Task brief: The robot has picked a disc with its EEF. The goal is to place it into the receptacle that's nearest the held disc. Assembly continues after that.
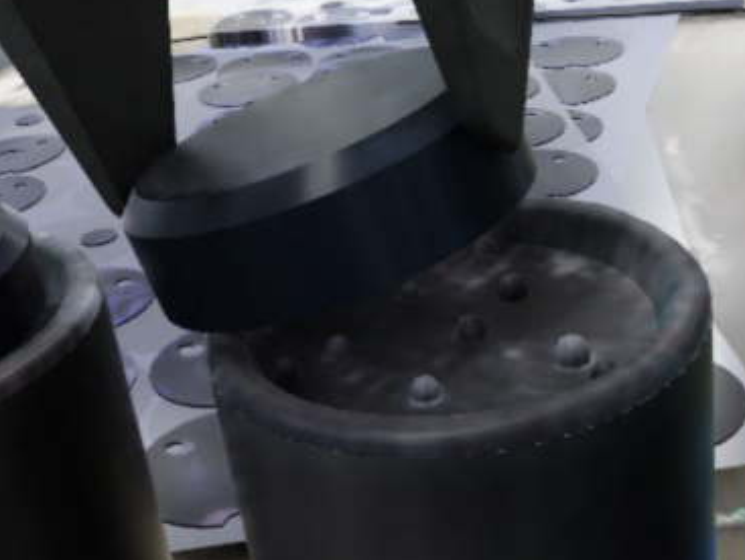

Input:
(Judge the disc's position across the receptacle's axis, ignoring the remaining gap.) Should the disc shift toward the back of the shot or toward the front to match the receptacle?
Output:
Toward the front
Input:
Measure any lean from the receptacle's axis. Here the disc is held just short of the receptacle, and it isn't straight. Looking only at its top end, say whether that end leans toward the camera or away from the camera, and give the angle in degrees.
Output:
Away from the camera, 5°
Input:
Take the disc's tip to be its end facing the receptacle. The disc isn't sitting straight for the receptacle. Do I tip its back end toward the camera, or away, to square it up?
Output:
Toward
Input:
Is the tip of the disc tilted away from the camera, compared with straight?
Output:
No
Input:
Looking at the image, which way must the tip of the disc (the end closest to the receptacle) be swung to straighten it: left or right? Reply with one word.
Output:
left
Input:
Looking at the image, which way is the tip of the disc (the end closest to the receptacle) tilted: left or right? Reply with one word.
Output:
right
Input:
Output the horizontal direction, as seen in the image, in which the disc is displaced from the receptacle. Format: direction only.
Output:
left
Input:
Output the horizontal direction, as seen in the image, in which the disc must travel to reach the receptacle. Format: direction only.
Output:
right
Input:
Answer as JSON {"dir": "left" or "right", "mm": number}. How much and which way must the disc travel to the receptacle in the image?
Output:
{"dir": "right", "mm": 14}
